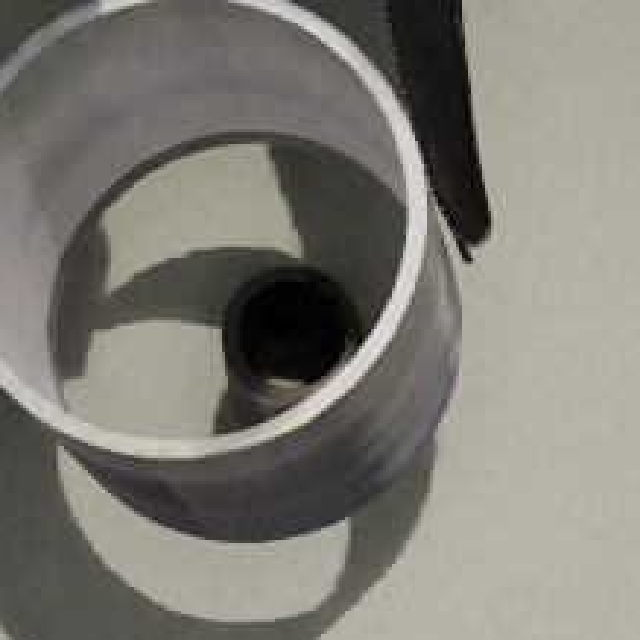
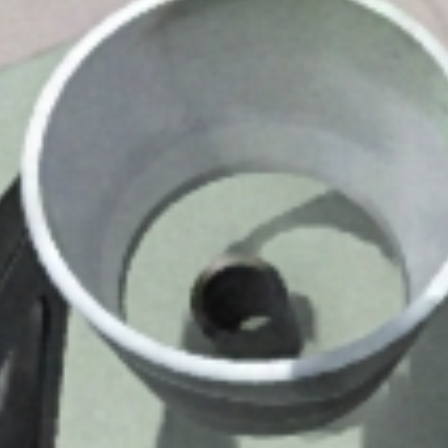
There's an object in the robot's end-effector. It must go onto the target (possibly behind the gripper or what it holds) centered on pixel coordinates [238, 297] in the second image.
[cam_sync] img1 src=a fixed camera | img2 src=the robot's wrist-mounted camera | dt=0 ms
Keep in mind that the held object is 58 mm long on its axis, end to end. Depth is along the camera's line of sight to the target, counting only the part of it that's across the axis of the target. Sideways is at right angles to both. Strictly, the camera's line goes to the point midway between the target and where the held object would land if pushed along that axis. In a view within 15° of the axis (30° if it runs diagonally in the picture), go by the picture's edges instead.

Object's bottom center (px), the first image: (251, 333)
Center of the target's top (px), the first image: (292, 334)
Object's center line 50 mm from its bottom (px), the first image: (192, 234)
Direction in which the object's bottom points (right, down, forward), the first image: [0.04, 0.19, 0.98]
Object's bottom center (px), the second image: (264, 293)
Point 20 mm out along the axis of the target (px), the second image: (218, 259)
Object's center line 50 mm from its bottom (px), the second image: (257, 177)
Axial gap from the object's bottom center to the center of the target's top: 3 mm
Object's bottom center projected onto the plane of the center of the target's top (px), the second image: (266, 299)
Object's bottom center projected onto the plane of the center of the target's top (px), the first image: (251, 339)
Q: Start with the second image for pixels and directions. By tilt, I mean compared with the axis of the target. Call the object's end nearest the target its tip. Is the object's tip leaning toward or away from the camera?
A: It's leaning away from the camera.
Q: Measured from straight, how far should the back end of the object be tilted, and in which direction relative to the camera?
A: 4°, away from the camera
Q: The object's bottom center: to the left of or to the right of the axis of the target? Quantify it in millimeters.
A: Right, 5 mm
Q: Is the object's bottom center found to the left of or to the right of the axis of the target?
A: Right
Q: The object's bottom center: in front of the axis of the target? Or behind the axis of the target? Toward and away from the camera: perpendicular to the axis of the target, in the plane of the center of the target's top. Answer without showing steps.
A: In front
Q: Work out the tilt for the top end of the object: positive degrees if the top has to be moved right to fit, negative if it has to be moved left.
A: -5°
